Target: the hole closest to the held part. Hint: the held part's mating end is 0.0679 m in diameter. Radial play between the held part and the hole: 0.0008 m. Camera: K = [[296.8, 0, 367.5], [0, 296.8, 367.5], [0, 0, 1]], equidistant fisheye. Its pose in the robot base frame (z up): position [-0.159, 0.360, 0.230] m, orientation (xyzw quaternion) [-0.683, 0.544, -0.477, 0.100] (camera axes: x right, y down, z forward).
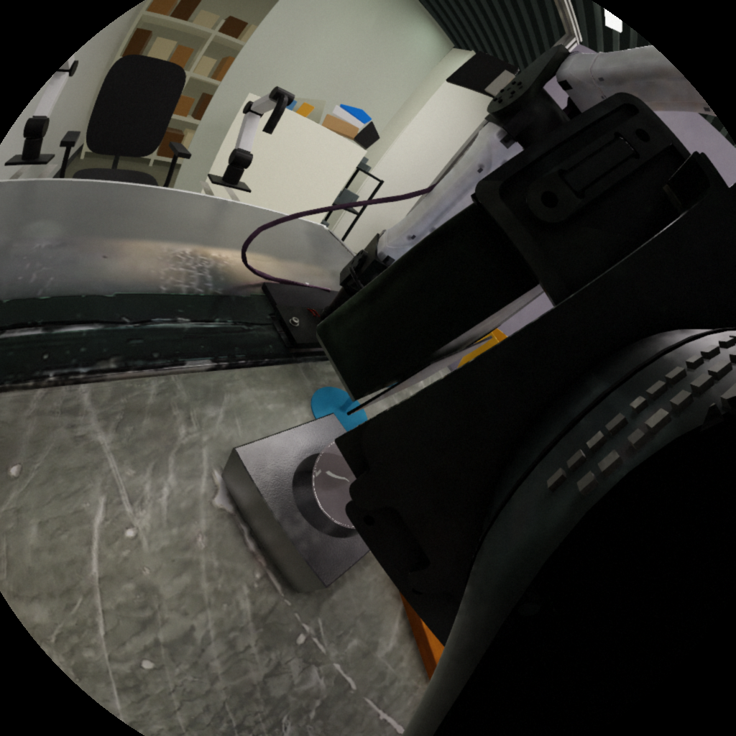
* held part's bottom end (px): (356, 481)
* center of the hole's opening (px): (336, 493)
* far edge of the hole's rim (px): (363, 472)
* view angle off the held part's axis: 28°
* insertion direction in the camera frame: [-0.54, 0.66, 0.52]
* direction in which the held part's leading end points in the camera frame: [-0.50, 0.41, 0.76]
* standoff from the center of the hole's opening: 17.1 mm
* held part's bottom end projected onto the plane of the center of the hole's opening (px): (344, 490)
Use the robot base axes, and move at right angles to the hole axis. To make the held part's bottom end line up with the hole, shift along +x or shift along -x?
-x
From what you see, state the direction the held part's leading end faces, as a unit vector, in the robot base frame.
[0.34, -0.04, -0.94]
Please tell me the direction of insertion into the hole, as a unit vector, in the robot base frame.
[0.00, 0.00, -1.00]
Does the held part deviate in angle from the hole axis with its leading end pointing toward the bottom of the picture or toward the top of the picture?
up
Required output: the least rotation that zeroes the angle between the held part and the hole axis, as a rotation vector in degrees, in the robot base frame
[2, 20, 0]
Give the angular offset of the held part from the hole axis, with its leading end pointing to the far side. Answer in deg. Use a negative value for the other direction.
16
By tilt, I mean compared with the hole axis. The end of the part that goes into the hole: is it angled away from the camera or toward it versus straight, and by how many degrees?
Away from the camera, 16°
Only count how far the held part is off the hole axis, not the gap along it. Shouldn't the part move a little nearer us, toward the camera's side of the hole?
Yes
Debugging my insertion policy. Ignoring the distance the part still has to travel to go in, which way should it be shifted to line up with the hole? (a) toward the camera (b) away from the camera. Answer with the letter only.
a
